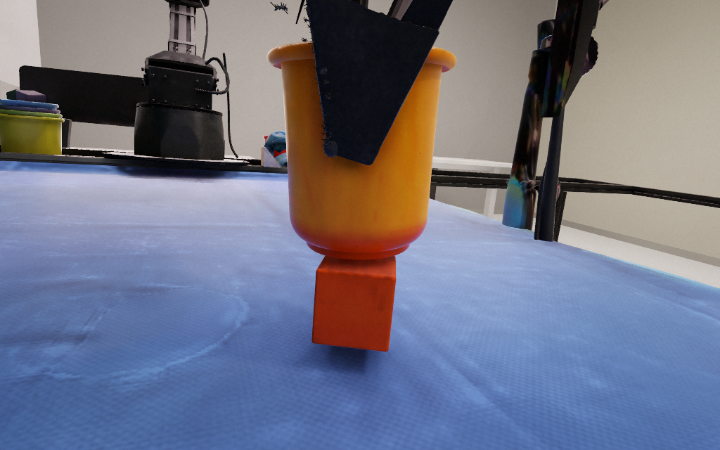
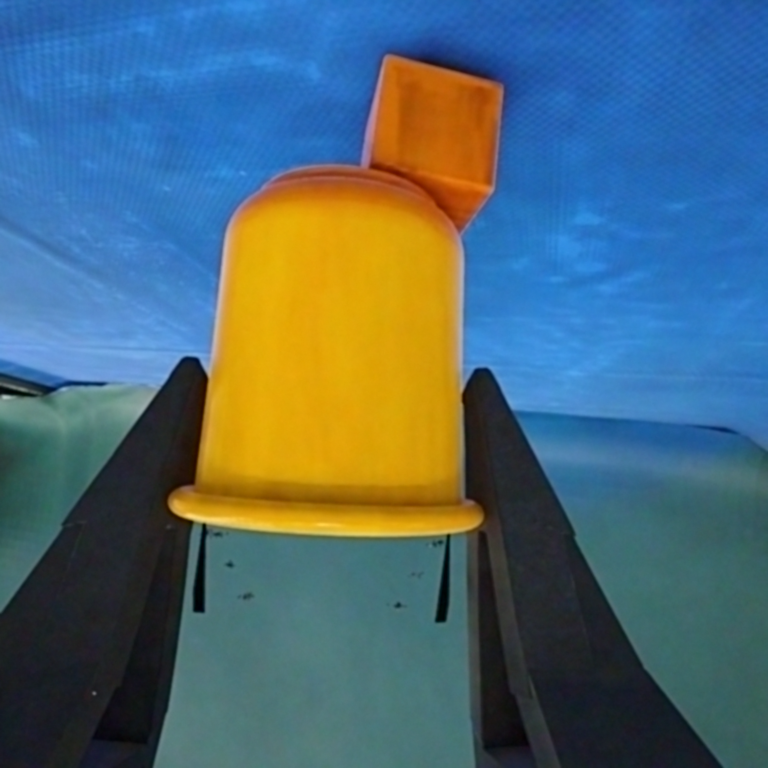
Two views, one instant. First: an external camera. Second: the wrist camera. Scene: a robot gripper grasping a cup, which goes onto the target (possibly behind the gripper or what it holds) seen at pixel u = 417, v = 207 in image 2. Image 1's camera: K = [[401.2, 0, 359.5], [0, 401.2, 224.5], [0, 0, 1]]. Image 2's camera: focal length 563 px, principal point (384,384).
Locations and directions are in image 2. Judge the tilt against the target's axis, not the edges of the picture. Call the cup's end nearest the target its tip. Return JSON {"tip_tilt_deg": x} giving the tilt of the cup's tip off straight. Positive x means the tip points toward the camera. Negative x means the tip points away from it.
{"tip_tilt_deg": 4}
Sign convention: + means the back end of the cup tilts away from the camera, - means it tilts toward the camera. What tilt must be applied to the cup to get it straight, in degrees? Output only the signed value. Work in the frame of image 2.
-4
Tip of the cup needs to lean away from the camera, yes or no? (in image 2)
Yes
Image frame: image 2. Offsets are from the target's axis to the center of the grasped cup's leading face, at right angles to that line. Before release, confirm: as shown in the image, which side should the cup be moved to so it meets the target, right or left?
Right
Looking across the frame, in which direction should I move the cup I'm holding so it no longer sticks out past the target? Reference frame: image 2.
To the right.
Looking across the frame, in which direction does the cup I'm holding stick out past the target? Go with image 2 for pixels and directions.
To the left.
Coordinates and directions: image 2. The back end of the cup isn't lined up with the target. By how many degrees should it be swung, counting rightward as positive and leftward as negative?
-4°
